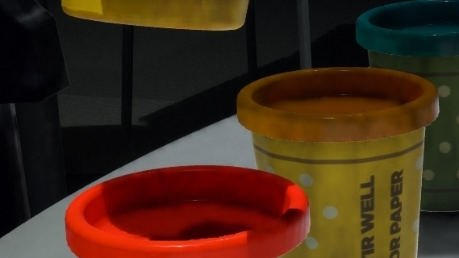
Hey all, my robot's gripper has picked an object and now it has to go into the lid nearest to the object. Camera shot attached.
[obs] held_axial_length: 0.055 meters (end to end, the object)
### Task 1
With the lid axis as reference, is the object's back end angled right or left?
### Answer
Right

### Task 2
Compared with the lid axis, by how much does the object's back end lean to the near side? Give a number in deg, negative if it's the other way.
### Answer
-9

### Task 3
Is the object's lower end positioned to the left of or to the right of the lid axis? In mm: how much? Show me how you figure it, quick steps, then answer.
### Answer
Leading end at [152, 22], lid at [187, 202]
Gap along the axis ≈ 37.8 mm
Pushed straight in, it lands at [166, 197]
Its miss has a component of 20.0 px left
Scale that way ≈ 4.76 px/mm
Offset = 20.0 / 4.76 = 4.2 mm
Answer: 4.2 mm left

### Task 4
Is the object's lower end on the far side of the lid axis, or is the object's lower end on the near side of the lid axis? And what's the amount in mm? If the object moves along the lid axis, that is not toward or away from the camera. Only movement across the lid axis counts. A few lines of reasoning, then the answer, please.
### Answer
Leading end at [152, 22], lid at [187, 202]
Gap along the axis ≈ 37.8 mm
Pushed straight in, it lands at [166, 197]
Its miss has a component of 6.9 px to the far side
Scale that way ≈ 1.56 px/mm
Offset = 6.9 / 1.56 = 4.4 mm
Answer: 4.4 mm to the far side

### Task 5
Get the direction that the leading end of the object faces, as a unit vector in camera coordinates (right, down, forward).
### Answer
[-0.10, 0.98, 0.18]

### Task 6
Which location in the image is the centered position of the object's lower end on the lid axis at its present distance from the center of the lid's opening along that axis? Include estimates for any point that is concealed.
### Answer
[173, 25]
